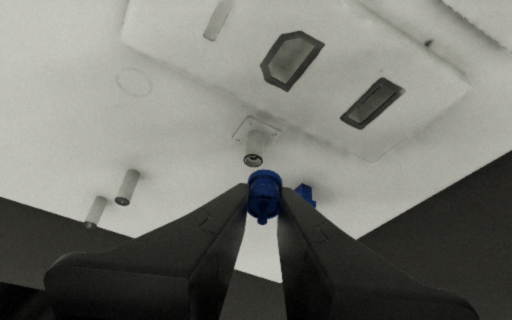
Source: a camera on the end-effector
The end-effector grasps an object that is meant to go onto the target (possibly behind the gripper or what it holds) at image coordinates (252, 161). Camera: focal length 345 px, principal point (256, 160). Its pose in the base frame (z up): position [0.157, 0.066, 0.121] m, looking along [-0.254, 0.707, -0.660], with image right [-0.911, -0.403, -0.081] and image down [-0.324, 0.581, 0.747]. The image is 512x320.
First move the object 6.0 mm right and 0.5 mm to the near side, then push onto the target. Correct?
Not yet. That move goes the wrong way. Tilt the object's rear end 11.1 degrees to the far side, pivoting on its leading end. Shift the object 6.0 mm left and 0.5 mm to the near side. Then push it straight on.

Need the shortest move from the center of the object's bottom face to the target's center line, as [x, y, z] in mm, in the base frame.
[5.8, 1.6, 0.0]

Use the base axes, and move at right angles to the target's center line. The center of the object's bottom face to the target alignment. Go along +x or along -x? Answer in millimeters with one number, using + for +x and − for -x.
5.8

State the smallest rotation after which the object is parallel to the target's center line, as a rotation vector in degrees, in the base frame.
[-10, -4, 0]

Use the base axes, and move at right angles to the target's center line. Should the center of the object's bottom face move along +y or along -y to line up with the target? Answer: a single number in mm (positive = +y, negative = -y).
1.6

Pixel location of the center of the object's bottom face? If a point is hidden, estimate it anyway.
(265, 182)

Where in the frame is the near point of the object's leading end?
(266, 168)

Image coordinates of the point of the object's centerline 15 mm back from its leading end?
(262, 208)

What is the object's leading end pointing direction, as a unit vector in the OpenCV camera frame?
[0.08, -0.61, 0.79]

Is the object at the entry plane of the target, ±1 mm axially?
no

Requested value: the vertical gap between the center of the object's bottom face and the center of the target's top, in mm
10.1

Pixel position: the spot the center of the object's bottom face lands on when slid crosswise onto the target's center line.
(250, 179)

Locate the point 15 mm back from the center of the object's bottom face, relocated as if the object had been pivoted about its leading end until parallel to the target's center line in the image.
(262, 212)

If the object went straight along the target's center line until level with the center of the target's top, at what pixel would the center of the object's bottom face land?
(266, 163)
